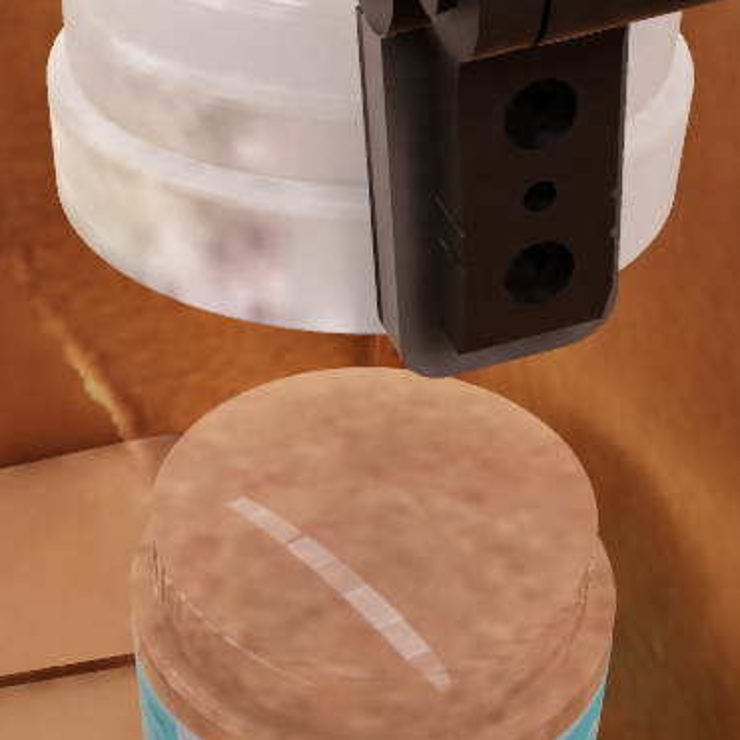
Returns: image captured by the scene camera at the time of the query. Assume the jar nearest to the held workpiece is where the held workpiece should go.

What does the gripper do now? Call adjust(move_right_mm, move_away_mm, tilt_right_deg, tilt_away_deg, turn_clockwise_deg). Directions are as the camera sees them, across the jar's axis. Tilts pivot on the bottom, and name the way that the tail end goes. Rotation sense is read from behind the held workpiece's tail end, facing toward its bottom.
adjust(2.2, 1.3, -1, -1, 0)
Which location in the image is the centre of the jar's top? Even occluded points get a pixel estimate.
[370, 500]
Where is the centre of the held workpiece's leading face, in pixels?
[359, 161]
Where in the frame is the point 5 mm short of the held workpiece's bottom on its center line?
[361, 122]
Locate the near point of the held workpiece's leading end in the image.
[354, 335]
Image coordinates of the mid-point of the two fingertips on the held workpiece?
[373, 159]
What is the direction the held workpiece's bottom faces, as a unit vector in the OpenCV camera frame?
[0.04, 0.78, 0.62]
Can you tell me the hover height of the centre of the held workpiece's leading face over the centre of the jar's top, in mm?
54.0 mm
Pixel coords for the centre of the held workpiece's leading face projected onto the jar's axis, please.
[379, 155]
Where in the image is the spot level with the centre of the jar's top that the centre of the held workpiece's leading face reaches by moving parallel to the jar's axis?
[353, 506]
